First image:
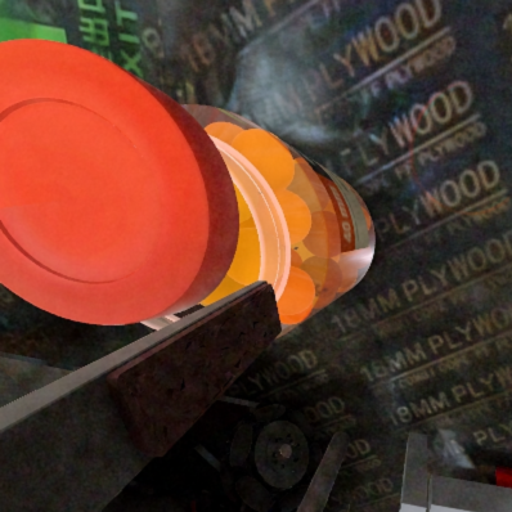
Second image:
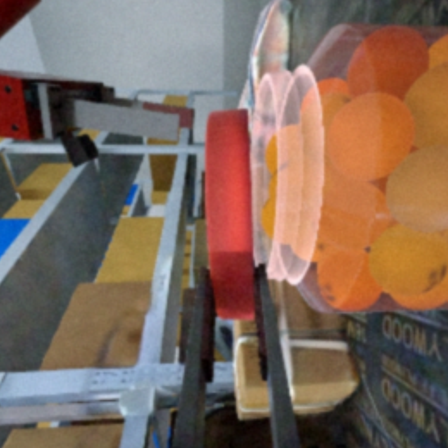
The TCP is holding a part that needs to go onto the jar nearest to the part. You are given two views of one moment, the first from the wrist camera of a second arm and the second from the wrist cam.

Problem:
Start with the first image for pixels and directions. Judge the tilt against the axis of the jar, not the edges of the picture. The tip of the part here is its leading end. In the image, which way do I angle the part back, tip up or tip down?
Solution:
Tip up

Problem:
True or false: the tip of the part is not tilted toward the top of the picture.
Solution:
True

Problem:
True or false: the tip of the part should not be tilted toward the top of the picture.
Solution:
False

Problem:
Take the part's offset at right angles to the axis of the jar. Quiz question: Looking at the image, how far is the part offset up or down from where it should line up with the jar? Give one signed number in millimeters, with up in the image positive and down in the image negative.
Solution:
+18.7 mm

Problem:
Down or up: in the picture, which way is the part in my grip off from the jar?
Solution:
up

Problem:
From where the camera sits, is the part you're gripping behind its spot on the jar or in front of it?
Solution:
Behind

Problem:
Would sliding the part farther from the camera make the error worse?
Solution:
Yes

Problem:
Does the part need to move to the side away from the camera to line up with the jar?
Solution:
No

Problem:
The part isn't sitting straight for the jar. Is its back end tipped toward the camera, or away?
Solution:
Toward

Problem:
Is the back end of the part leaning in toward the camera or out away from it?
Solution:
toward

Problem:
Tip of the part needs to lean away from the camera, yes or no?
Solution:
No
